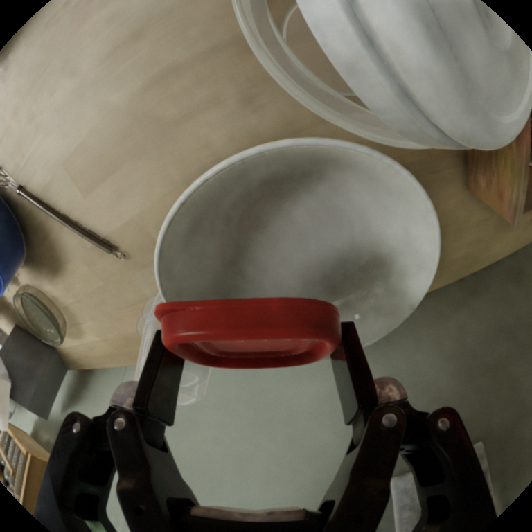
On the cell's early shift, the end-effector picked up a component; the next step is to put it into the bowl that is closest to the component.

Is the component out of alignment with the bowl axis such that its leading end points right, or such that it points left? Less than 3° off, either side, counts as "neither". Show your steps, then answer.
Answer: Leading end at (250, 330)
10 mm back along its center line: (250, 353)
If it were straight, that would be at (249, 351)
The difference has a component of 0.0 px left
At about 2.51 px/mm, that's 0.0 / 2.51 = 0.0 mm
Its rear end leans asin(0.0 / 10) = 0° that way
Final answer: neither

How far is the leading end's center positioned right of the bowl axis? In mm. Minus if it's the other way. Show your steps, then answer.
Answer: Leading end at (250, 330), bowl at (305, 298)
Gap along the axis ≈ 19.5 mm
Pushed straight in, it lands at (251, 296)
Its miss has a component of 53.7 px left
Scale that way ≈ 2.11 px/mm
Offset = 53.7 / 2.11 = 25.5 mm
Final answer: -25.5

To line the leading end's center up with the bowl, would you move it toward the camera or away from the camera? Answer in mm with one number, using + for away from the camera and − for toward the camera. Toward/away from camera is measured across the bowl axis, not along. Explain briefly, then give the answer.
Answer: Leading end at (250, 330), bowl at (305, 298)
Gap along the axis ≈ 19.5 mm
Pushed straight in, it lands at (251, 296)
Its miss has a component of 6.0 px toward the camera
Scale that way ≈ 1.42 px/mm
Offset = 6.0 / 1.42 = 4.2 mm
Final answer: 4.2

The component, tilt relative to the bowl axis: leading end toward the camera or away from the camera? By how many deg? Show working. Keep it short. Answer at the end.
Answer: Leading end at (250, 330)
10 mm back along its center line: (250, 353)
If it were straight, that would be at (249, 351)
The difference has a component of 3.9 px away from the camera
At about 1.26 px/mm, that's 3.9 / 1.26 = 3.1 mm
Its rear end leans asin(3.1 / 10) = 18° that way, so its leading end points toward the camera
Final answer: toward, 18°

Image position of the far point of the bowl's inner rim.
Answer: (300, 364)

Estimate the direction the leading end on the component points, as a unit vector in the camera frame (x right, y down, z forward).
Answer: [-0.03, -0.84, 0.54]
